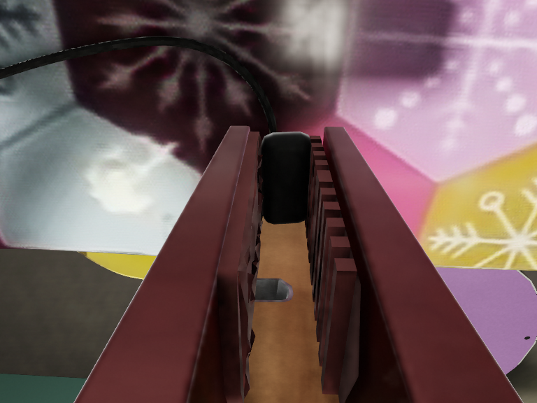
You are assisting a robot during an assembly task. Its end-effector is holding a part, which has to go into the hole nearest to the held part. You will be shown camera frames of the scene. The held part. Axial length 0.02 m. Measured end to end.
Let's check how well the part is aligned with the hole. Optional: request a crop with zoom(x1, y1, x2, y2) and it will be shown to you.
zoom(150, 100, 380, 330)
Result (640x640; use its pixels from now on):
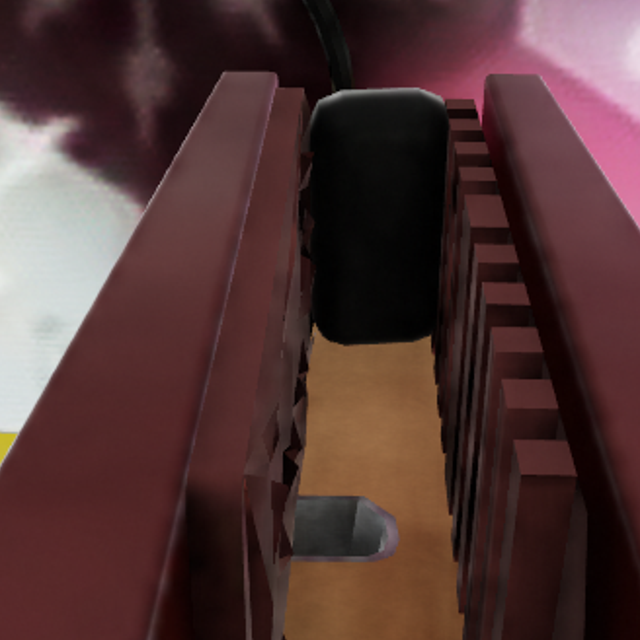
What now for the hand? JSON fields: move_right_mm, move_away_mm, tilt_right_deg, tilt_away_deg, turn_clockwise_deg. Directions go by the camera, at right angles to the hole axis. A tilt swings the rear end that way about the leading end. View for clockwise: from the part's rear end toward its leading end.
{"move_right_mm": -1.7, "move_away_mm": -0.3, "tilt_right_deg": 6, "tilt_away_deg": 1, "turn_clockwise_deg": 0}
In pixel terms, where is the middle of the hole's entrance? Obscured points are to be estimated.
(326, 527)
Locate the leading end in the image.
(375, 333)
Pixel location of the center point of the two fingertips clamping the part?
(377, 218)
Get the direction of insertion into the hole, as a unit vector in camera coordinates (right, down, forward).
[-0.10, 0.85, 0.52]
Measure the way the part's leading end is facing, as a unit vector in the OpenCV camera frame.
[0.00, 0.85, 0.52]
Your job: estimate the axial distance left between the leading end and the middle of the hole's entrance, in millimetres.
20.9
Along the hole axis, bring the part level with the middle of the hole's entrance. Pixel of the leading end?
(345, 527)
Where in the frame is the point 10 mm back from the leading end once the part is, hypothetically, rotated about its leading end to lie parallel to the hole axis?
(392, 221)
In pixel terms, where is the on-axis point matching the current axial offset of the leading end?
(353, 332)
